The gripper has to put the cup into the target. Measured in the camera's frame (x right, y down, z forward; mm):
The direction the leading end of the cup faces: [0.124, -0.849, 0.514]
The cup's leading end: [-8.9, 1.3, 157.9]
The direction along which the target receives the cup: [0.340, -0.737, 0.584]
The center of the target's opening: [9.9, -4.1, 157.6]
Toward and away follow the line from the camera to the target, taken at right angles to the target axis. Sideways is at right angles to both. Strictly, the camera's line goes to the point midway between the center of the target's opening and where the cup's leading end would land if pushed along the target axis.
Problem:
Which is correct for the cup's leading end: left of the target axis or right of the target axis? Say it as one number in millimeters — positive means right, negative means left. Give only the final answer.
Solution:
-14.8
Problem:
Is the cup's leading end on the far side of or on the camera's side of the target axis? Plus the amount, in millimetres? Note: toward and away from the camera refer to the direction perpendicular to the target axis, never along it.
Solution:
7.7 mm to the far side
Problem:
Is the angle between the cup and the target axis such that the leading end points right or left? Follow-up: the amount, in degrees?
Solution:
14° left
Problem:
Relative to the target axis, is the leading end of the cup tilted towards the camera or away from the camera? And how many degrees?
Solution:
4° towards
